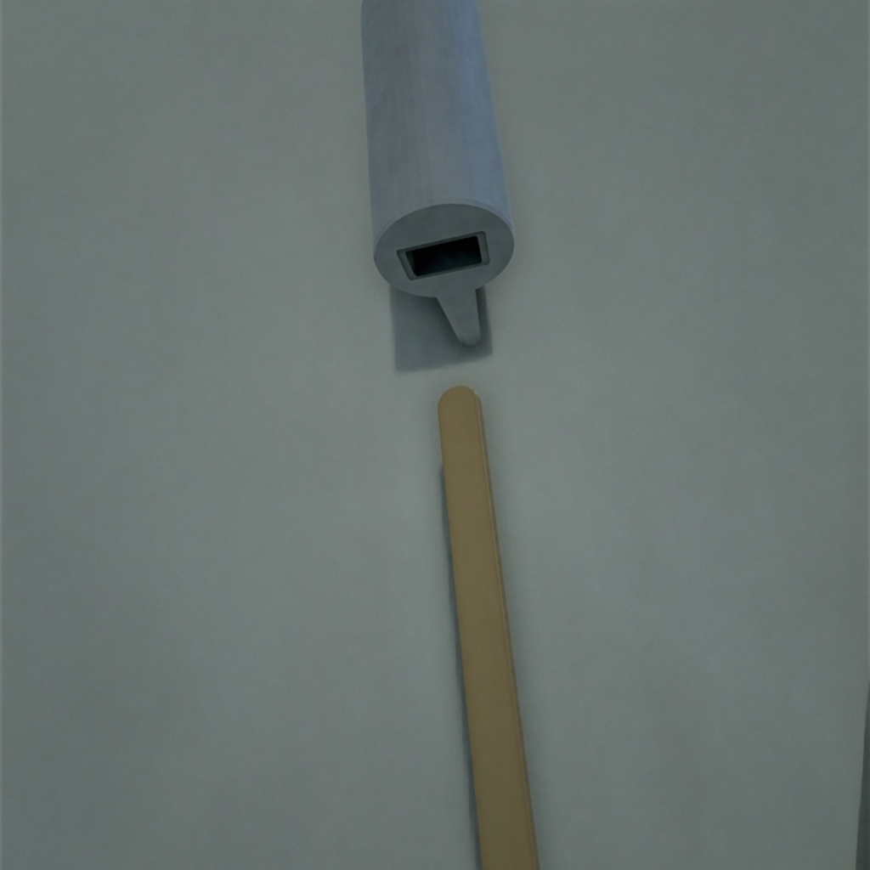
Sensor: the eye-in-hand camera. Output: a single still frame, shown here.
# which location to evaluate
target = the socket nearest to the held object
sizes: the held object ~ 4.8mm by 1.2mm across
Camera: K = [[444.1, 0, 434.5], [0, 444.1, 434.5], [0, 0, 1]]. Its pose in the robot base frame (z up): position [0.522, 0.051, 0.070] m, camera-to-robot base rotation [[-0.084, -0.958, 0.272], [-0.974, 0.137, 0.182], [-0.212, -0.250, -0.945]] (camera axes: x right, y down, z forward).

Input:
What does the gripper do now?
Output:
Twist the held object 13° clockwise, as seen from its rear end. Then guide it straight in.
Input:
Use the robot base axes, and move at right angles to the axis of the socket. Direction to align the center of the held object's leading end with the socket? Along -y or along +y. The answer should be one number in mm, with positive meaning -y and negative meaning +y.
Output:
0
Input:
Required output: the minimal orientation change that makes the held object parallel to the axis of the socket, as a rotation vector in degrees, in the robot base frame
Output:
[0, 0, 0]
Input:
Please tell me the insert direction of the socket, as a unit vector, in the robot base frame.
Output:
[1.00, 0.00, 0.00]
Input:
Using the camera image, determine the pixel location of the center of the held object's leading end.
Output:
(457, 387)
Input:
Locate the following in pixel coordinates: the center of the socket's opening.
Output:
(444, 257)
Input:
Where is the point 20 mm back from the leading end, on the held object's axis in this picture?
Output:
(478, 576)
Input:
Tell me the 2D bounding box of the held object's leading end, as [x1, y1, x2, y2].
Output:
[436, 381, 478, 394]
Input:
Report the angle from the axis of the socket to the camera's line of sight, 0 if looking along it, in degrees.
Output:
53°
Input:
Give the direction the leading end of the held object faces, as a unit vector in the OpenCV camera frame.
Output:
[-0.09, -0.96, 0.27]
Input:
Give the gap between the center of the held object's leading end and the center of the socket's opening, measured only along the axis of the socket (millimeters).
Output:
17 mm
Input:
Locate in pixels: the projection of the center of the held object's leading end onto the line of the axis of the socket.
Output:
(458, 387)
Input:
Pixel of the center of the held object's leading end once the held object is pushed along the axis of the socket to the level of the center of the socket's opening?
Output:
(443, 257)
